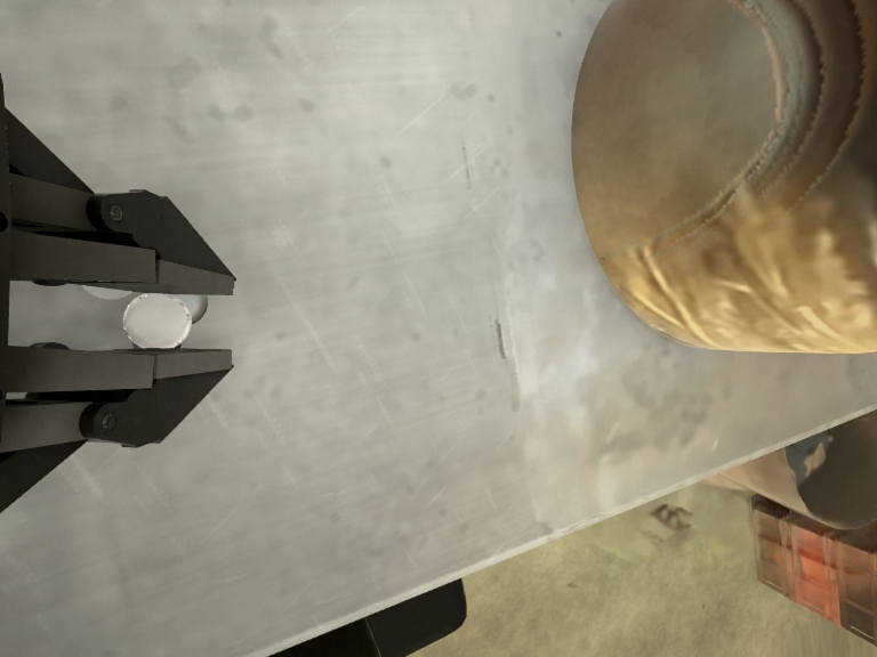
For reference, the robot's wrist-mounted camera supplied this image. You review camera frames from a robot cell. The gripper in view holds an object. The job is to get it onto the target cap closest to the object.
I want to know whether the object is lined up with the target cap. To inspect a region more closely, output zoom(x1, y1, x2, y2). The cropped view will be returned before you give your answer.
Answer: zoom(80, 240, 210, 370)
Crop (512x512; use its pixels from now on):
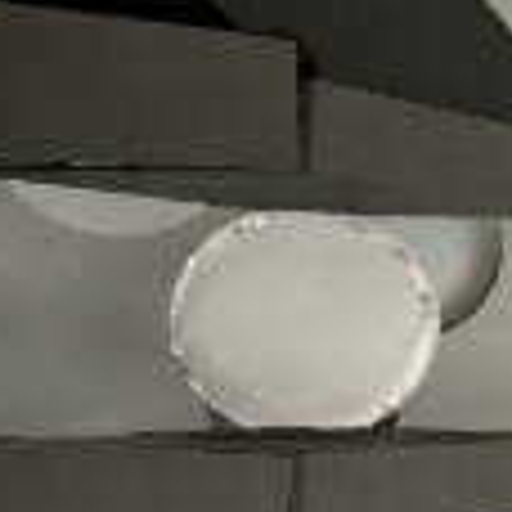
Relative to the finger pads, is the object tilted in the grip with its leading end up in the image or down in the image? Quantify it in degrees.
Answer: Unclear from this view: somewhere between 11° up and 20° down. I'd look again from closer, or from another side.
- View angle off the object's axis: 3°
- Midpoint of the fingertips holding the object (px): x=438, y=324
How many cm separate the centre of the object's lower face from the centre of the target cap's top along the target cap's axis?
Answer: Hard to tell from nearly end-on: about 0.60 to 2.80 cm. A side view would settle it.
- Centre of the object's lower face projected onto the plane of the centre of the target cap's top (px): x=346, y=309
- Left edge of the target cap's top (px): x=271, y=244
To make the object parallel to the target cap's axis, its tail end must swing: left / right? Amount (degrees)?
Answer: Can't tell exactly from this view: probably between 18° left and 14° right. A closer look or another angle would help.
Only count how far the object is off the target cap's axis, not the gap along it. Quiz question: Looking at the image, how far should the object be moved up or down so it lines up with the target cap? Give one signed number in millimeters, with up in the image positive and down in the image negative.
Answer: +6.1 mm
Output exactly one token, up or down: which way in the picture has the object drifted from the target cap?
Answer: down
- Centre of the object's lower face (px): x=309, y=321
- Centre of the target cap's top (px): x=390, y=244
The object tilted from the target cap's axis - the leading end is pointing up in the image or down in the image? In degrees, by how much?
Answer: Hard to tell from this view: somewhere between 13° up and 23° down. I'd look again from closer, or from another side.
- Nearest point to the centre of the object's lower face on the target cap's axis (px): x=359, y=247
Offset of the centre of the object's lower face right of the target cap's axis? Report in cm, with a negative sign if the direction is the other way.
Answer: -0.39
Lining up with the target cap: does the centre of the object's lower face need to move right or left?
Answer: Right
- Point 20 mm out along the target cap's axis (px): x=363, y=246
